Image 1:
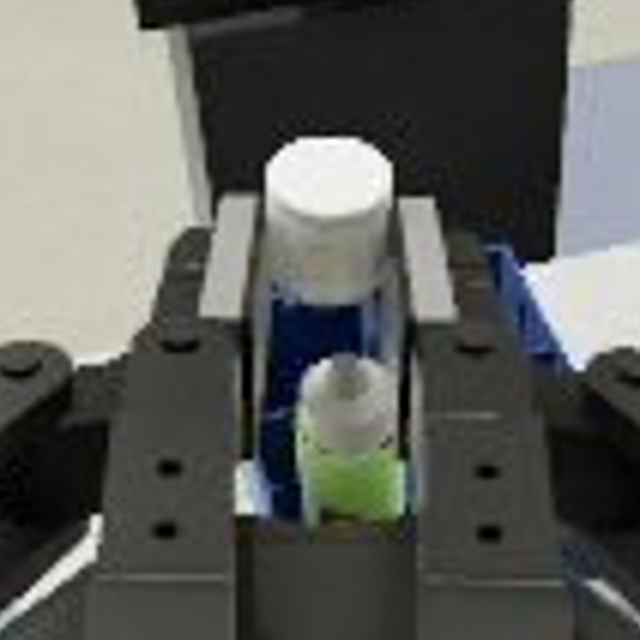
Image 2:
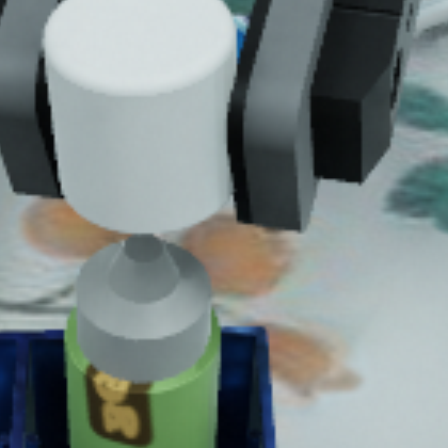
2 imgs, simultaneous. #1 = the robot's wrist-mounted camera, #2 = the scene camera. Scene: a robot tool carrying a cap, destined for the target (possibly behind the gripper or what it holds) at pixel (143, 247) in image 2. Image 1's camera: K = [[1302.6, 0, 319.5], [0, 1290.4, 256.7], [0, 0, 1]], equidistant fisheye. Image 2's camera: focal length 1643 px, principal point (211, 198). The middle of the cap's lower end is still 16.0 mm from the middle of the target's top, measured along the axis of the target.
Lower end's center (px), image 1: (327, 265)
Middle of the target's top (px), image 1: (345, 362)
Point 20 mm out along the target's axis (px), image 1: (339, 268)
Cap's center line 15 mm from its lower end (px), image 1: (329, 190)
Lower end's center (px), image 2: (149, 174)
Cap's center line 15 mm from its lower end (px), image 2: (140, 53)
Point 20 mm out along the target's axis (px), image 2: (144, 109)
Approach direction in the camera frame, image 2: [-0.03, 0.71, 0.70]
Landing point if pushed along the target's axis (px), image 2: (148, 283)
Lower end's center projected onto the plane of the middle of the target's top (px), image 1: (333, 340)
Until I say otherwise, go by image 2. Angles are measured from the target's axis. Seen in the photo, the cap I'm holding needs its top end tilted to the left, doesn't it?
No
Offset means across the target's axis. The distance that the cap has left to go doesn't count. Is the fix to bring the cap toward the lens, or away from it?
Away from the lens, 5 mm.
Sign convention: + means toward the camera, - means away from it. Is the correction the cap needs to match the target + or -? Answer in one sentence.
The correction is -.
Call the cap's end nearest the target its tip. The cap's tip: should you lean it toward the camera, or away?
away
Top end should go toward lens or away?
toward
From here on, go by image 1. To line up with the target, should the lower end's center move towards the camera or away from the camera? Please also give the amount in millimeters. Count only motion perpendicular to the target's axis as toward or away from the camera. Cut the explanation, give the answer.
Towards, 5 mm
